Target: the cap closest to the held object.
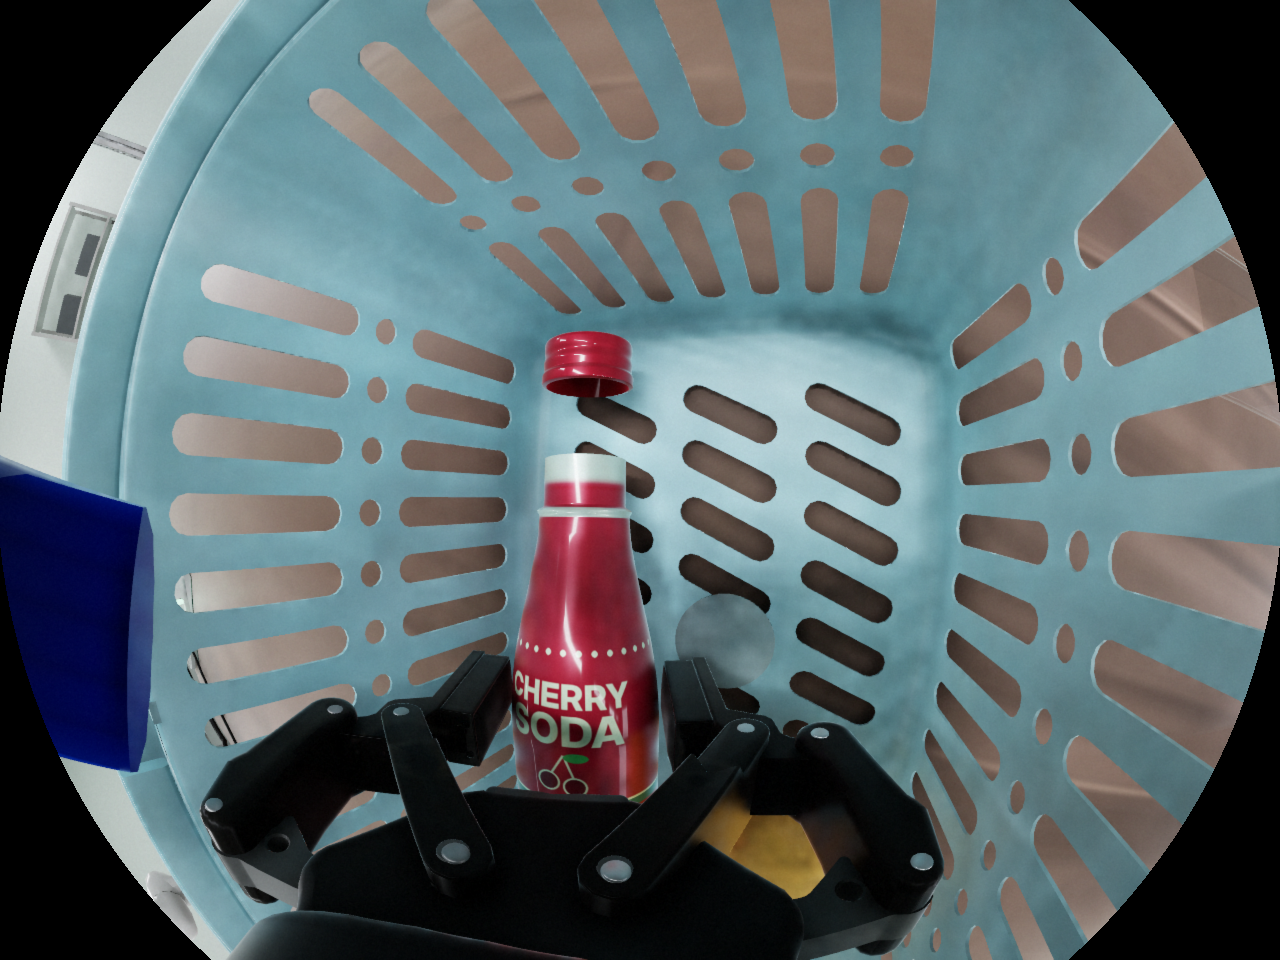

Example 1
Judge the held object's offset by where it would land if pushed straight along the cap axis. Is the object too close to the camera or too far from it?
Too far
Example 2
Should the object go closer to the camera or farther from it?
Closer
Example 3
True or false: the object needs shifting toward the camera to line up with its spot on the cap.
True
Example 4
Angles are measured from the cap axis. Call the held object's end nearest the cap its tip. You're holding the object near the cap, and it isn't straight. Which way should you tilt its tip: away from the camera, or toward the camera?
toward
